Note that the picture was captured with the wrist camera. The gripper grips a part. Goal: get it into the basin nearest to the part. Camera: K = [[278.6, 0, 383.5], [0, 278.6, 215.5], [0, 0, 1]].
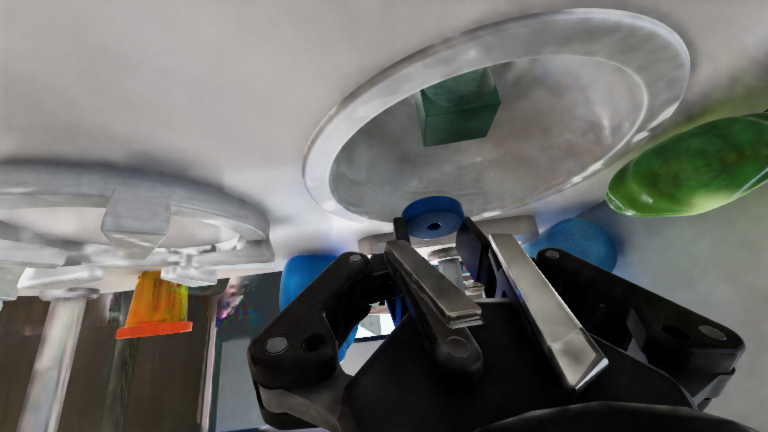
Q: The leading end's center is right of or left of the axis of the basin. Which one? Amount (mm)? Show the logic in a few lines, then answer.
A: Leading end at [431, 211], basin at [468, 177]
Gap along the axis ≈ 7.9 mm
Pushed straight in, it lands at [428, 199]
Its miss has a component of 42.8 px left
Scale that way ≈ 1.83 px/mm
Offset = 42.8 / 1.83 = 23.4 mm
So: left, 23.4 mm

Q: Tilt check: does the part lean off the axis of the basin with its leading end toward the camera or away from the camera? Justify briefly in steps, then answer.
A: Leading end at [431, 211]
10 mm back along its center line: [433, 226]
If it were straight, that would be at [434, 227]
The difference has a component of 1.0 px toward the camera
At about 0.49 px/mm, that's 1.0 / 0.49 = 2.0 mm
Its tail end leans asin(2.0 / 10) = 12° that way, so its leading end points away from the camera
So: away

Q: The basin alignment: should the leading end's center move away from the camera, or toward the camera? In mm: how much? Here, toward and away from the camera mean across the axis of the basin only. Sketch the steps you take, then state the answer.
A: Leading end at [431, 211], basin at [468, 177]
Gap along the axis ≈ 7.9 mm
Pushed straight in, it lands at [428, 199]
Its miss has a component of 12.6 px away from the camera
Scale that way ≈ 0.69 px/mm
Offset = 12.6 / 0.69 = 18.3 mm
So: toward, 18.3 mm

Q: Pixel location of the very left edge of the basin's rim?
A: [342, 206]

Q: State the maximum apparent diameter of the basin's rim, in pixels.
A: 329 px

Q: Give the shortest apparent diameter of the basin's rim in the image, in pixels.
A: 140 px

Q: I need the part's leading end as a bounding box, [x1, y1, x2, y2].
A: [401, 194, 461, 226]

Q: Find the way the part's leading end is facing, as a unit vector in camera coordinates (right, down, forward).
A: [-0.06, -0.85, 0.52]
